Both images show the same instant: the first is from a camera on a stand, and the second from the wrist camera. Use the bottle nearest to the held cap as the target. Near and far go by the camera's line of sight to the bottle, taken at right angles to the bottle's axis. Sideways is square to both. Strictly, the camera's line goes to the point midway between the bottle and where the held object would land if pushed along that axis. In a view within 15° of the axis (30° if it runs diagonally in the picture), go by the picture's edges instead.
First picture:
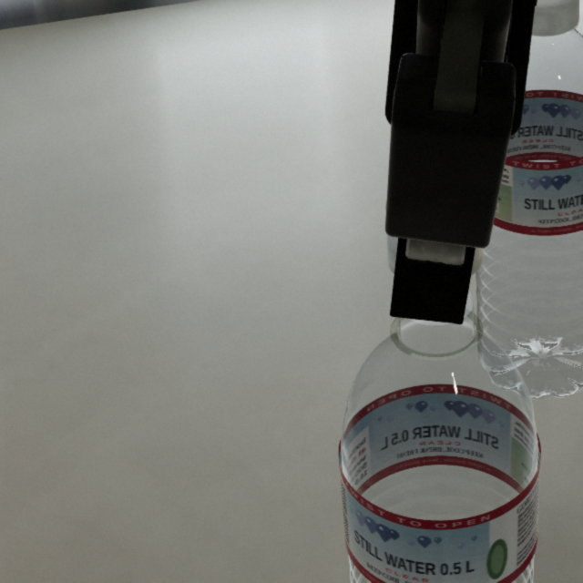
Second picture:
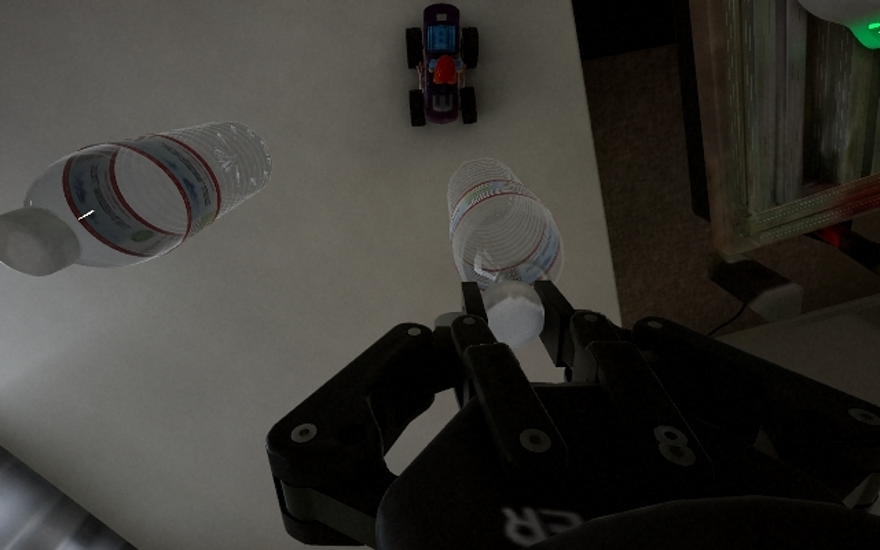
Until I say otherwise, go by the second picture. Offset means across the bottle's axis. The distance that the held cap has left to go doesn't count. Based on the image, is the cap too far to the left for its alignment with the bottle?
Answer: Yes
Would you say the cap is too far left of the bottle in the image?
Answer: Yes
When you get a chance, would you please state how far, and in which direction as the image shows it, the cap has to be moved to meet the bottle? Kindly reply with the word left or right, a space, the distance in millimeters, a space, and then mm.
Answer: right 9.8 mm
